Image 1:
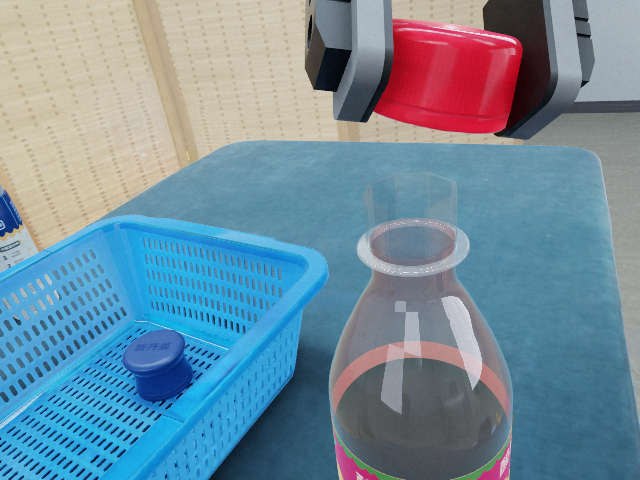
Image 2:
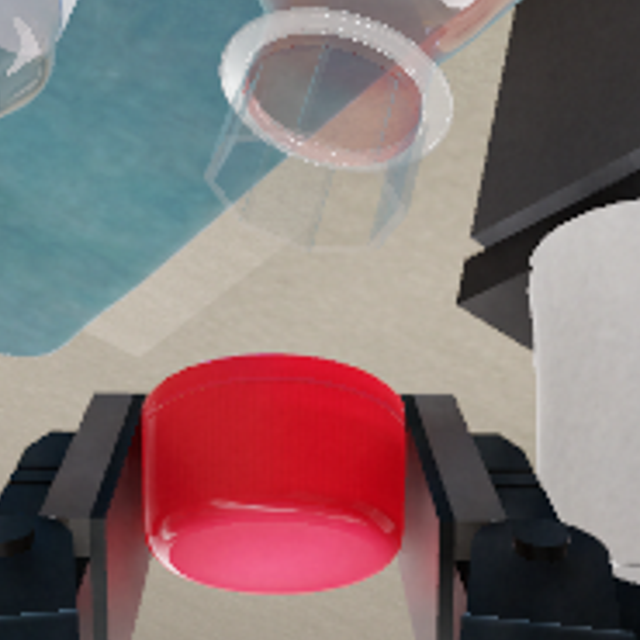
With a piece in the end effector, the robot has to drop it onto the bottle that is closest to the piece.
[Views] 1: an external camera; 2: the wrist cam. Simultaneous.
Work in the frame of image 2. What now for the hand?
Tilt the piece's rear end 15 degrees left, pivoting on its leading end. Shift the piece 4 mm left and 13 mm towards the camera. Then guide it straight on.
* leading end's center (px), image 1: x=431, y=113
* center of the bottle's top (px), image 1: x=410, y=189
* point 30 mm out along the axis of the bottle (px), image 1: x=405, y=75
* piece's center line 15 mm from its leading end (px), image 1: x=449, y=41
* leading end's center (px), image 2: x=273, y=412
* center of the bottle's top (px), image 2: x=303, y=195
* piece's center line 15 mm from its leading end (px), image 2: x=273, y=534
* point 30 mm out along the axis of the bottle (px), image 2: x=239, y=408
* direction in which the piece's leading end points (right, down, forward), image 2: [0.02, -0.78, 0.63]
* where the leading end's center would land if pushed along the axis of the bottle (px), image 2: x=318, y=255
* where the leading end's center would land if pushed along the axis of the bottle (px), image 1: x=433, y=208
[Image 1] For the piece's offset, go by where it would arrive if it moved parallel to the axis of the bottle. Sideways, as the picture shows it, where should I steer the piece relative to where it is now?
Further left
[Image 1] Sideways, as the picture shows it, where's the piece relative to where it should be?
Too far right
